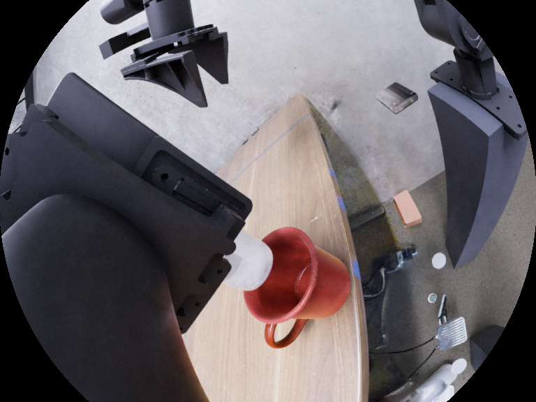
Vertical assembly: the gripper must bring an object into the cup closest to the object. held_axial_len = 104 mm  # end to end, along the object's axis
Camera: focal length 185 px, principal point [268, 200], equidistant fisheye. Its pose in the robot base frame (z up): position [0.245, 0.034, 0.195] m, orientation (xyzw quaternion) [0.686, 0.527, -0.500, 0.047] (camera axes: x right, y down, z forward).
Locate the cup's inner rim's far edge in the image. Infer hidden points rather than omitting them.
[248, 264]
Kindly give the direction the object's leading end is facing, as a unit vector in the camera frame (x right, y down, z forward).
[0.75, 0.55, 0.37]
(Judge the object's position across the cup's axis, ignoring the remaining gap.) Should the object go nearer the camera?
Yes
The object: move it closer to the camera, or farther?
Closer
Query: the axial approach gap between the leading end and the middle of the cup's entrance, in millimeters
7.0 mm
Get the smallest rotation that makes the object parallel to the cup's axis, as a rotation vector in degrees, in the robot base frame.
[-3, 8, 0]
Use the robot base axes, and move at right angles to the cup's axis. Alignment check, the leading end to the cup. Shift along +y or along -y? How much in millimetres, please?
+y, 11.2 mm
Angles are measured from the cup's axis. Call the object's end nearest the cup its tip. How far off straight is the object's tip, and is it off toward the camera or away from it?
6°, toward the camera
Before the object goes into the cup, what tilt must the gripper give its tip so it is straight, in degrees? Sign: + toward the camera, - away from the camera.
-6°
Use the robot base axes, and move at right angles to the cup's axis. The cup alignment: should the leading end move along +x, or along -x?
+x
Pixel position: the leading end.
[259, 269]
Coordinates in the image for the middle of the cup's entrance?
[272, 272]
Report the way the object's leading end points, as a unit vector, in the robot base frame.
[0.14, 0.05, -0.99]
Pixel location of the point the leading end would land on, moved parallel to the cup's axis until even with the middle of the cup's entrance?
[264, 271]
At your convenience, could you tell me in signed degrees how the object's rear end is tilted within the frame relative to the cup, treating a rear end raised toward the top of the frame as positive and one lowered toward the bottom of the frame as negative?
+7°
